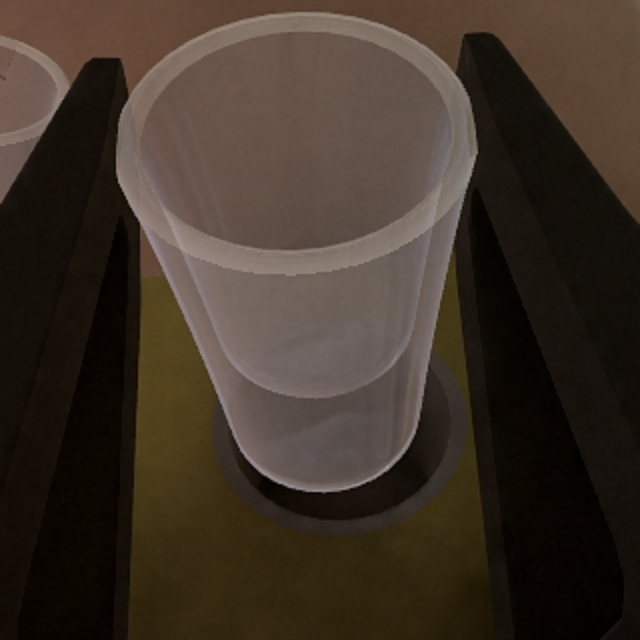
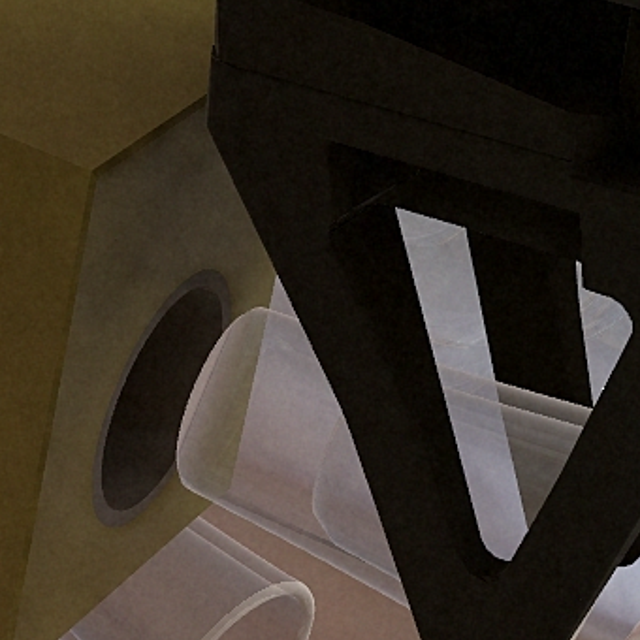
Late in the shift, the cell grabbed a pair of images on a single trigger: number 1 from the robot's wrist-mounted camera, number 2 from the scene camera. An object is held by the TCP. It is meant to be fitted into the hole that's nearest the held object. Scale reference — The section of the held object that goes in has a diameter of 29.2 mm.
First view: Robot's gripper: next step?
Move the object 1.8 mm to the right and 2.7 mm further from the camera. Then guide it straight in.
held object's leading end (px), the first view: (325, 411)
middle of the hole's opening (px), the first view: (339, 418)
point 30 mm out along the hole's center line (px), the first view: (333, 284)
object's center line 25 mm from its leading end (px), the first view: (313, 294)
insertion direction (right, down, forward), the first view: [-0.02, 0.58, 0.81]
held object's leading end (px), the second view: (220, 395)
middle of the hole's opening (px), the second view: (163, 399)
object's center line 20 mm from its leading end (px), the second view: (363, 456)
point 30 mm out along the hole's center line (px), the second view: (375, 491)
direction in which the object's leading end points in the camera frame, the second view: [-0.89, -0.38, 0.25]
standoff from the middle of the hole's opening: 6.6 mm
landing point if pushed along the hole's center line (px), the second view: (173, 375)
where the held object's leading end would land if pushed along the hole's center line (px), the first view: (327, 436)
